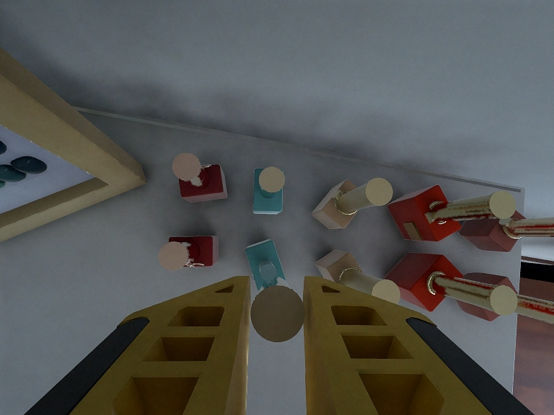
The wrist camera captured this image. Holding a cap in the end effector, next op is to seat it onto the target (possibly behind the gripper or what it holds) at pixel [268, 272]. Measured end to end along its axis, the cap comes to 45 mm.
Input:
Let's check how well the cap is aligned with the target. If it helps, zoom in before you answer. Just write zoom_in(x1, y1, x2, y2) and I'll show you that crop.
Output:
zoom_in(200, 240, 300, 340)
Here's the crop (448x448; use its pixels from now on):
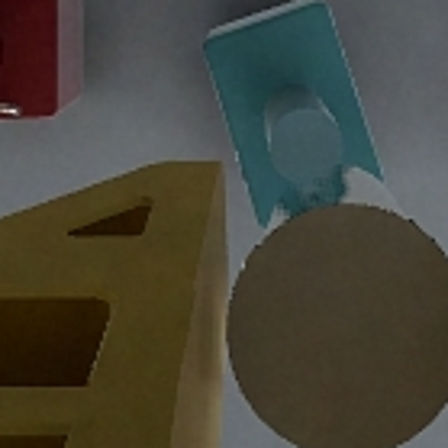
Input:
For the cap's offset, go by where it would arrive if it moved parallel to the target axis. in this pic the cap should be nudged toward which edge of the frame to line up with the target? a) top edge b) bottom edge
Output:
a
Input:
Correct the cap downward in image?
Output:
No
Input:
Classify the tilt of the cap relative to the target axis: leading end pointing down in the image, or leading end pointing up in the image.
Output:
down
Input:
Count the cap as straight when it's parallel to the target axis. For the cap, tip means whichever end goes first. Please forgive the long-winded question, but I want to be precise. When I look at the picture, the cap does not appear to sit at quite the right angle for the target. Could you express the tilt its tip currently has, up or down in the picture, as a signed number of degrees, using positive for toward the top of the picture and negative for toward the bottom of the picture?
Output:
-3.7°
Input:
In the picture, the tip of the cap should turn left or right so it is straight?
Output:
left
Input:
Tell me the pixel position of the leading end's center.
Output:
(336, 231)
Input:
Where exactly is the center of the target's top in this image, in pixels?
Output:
(306, 146)
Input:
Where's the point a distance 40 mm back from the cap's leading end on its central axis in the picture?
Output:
(346, 313)
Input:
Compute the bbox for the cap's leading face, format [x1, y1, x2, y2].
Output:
[271, 164, 401, 299]
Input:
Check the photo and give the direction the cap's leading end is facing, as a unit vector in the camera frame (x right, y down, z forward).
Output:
[-0.02, 0.16, 0.99]
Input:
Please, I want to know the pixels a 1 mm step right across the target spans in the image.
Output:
8.0
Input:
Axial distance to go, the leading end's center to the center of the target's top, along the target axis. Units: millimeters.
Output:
Unclear when looking along the axis: roughly 31 to 48 mm. A look from the side would settle it.
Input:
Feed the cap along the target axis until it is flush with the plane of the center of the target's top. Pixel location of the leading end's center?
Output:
(314, 173)
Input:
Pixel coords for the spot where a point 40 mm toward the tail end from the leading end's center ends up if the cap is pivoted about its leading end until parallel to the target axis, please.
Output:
(383, 354)
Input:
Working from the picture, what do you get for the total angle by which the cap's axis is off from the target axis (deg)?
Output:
5.0 degrees
